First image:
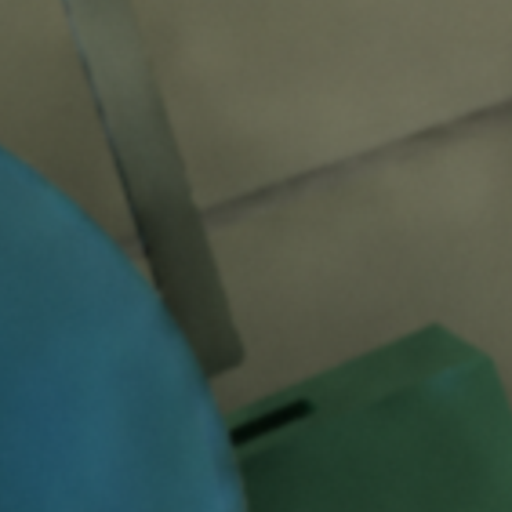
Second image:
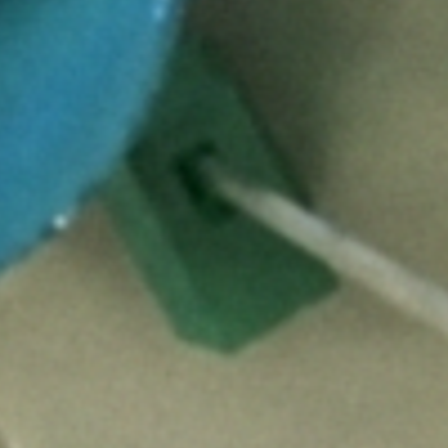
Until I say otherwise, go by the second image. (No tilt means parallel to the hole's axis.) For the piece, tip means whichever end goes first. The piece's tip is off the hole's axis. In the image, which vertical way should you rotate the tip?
Down
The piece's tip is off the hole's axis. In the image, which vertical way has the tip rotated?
Up
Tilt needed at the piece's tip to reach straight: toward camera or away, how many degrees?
Toward, 4°
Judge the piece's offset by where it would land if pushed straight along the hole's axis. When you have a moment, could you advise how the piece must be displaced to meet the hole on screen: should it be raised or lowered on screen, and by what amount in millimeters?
Lowered, 0.9 mm
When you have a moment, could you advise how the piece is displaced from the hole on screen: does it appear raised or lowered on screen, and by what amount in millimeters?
Raised, 0.9 mm
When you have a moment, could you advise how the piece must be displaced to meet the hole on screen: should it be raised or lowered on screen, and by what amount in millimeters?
Lowered, 0.9 mm
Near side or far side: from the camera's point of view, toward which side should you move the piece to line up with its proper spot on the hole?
Far side
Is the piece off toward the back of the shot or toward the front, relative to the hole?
Toward the front
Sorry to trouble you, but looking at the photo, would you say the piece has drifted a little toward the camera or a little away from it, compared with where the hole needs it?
toward
